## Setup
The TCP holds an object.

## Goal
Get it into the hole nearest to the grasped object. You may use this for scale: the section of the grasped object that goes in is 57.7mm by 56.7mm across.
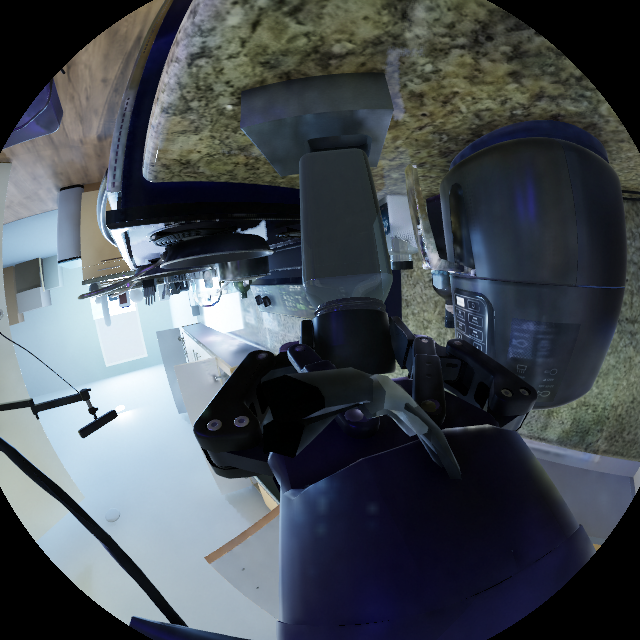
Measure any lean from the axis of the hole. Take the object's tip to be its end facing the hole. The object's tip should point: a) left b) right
b

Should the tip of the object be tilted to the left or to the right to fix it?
The tip should be tilted to the right.

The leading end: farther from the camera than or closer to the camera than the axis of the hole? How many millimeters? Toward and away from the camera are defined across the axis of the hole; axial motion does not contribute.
Can't tell exactly from this view: probably between 7 mm closer and 3 mm farther. A closer look or another angle would help.

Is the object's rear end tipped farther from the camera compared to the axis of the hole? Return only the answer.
no

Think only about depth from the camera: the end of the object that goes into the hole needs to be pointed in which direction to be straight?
Toward the camera
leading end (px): (334, 171)
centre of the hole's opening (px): (339, 150)
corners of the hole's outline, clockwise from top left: (302, 139), (373, 133), (368, 160), (312, 164)
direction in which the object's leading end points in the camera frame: [-0.06, -0.98, 0.21]
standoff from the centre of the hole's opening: 24 mm
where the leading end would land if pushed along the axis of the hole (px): (332, 148)
